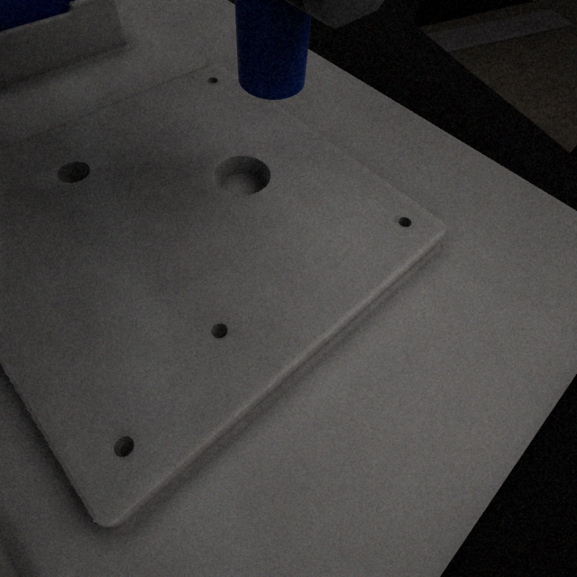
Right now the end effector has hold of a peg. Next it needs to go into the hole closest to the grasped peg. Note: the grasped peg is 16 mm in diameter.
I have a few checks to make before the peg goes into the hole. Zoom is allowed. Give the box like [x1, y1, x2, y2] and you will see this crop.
[120, 0, 410, 290]
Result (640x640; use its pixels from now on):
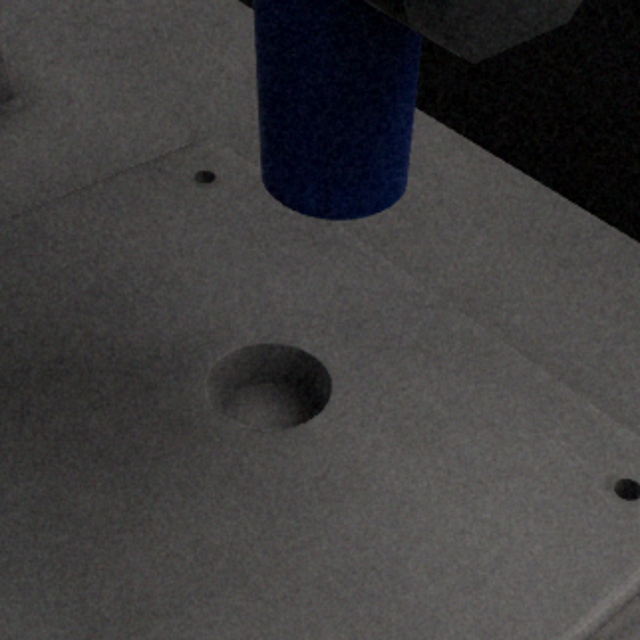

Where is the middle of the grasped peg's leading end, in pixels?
(334, 179)

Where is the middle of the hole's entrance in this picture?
(268, 384)

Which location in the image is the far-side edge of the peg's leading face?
(332, 139)

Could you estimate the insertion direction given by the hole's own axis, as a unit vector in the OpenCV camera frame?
[-0.06, 0.53, 0.85]

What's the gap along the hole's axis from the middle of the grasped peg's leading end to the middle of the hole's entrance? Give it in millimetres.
29 mm

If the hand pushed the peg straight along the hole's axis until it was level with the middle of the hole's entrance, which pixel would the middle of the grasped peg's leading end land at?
(330, 385)

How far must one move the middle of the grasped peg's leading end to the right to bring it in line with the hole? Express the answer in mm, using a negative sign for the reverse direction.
-8

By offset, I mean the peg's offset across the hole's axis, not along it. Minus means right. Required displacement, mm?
8 mm

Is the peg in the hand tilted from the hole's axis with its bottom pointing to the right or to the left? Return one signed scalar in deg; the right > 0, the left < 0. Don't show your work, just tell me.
0

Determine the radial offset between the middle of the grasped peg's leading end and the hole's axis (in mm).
8
